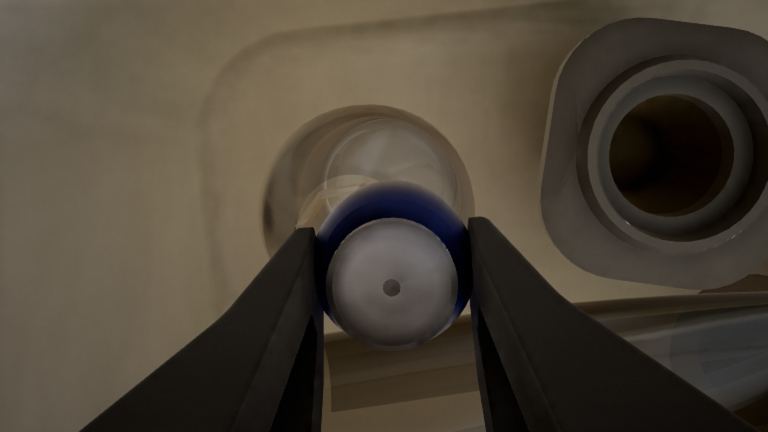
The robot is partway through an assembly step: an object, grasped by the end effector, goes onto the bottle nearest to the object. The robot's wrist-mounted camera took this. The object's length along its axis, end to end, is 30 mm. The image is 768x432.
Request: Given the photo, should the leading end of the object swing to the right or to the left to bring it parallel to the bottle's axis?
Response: right

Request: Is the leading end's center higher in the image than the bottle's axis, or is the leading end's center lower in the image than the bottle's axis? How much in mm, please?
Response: lower, 0.8 mm

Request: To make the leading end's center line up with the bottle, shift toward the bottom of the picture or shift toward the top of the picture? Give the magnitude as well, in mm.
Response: up, 0.8 mm

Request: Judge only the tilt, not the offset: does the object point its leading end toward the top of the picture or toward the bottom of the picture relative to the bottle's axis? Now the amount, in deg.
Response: 0°
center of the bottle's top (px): (347, 237)
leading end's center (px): (394, 254)
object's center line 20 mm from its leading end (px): (392, 275)
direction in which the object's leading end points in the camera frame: [0.02, -0.10, 0.99]

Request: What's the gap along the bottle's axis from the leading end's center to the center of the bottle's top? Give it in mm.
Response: Can't tell exactly when looking along the axis: roughly 8 to 24 mm. A look from the side would settle it.
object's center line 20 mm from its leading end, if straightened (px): (388, 274)
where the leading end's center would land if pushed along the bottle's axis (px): (397, 241)
